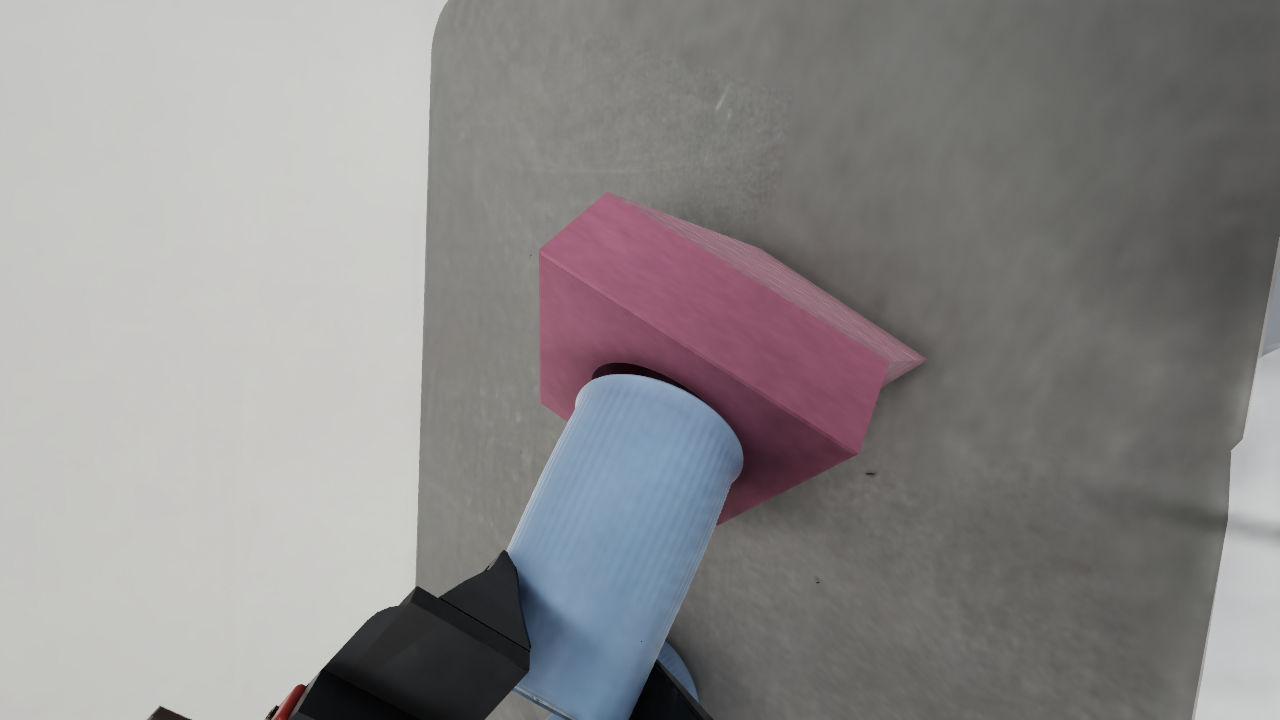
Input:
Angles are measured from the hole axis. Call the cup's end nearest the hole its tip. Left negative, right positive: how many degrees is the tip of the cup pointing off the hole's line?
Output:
-8°
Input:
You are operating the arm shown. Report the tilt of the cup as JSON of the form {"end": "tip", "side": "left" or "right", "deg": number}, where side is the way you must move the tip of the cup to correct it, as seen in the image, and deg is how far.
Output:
{"end": "tip", "side": "right", "deg": 8}
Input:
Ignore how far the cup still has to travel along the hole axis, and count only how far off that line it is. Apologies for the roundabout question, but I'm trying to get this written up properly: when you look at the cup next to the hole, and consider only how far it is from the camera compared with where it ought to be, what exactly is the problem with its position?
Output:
It's too close to the camera
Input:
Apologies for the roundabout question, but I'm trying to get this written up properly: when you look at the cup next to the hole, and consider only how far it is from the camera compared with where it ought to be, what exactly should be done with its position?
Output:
Move it farther from the camera
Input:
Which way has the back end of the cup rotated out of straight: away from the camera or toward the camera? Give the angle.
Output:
Toward the camera, 8°
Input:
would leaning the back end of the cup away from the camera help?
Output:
yes
